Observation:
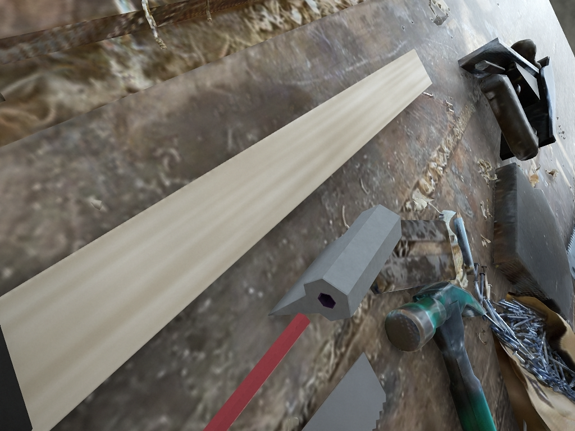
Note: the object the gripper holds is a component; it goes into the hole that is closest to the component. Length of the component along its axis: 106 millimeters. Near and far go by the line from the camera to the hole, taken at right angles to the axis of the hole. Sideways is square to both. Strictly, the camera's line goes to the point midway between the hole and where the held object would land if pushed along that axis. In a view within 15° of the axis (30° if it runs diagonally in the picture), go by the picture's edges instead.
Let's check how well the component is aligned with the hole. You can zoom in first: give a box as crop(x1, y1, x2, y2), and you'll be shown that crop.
crop(250, 250, 380, 380)
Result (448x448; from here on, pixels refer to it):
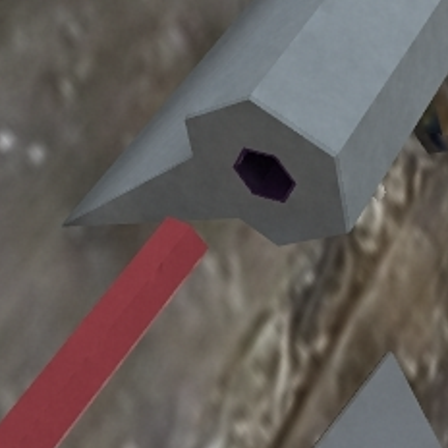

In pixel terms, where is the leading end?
(184, 237)

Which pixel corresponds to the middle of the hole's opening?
(264, 175)

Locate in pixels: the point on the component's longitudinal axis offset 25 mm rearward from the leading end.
(33, 430)

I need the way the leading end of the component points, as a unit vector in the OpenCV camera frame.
[0.59, -0.55, 0.59]

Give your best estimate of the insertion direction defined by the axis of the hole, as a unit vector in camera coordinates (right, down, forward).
[0.54, -0.49, 0.69]

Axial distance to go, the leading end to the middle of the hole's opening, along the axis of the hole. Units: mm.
11.5 mm

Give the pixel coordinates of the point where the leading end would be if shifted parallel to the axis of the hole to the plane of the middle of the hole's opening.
(237, 166)

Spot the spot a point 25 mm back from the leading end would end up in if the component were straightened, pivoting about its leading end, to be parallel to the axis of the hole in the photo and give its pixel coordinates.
(45, 425)

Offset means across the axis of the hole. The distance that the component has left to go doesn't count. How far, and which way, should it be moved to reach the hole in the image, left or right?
2.8 mm right

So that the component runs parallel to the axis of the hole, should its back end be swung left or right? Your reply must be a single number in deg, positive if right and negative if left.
2

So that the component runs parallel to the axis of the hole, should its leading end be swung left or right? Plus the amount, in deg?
Left, 2°

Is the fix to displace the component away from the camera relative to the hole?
No

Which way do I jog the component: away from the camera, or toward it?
toward

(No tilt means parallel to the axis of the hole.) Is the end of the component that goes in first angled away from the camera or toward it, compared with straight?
toward

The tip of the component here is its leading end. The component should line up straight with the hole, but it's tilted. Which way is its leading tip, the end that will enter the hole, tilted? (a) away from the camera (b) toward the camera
b
